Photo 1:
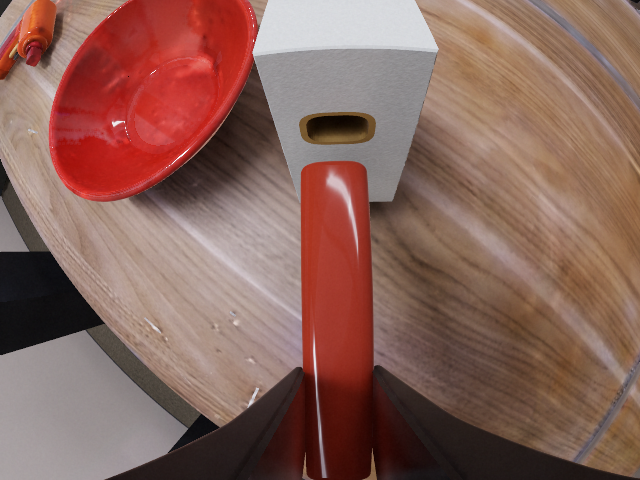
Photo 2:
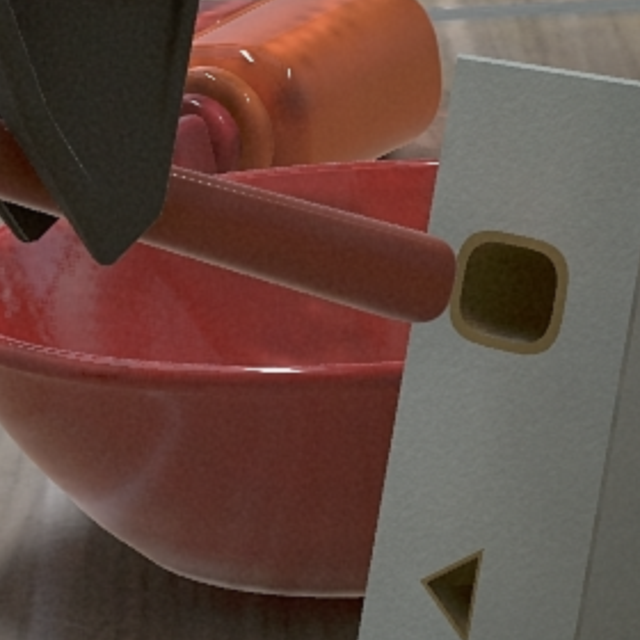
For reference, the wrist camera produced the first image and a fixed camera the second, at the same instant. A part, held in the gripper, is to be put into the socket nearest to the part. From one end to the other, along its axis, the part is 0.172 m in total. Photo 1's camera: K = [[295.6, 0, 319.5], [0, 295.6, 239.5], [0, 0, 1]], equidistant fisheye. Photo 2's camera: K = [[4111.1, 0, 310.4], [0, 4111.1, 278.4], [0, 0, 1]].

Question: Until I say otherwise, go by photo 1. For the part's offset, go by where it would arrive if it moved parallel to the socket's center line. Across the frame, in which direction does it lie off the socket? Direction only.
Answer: left
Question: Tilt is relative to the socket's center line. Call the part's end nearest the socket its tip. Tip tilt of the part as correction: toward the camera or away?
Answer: As correction, the tip should be tilted 5.8° toward the camera.
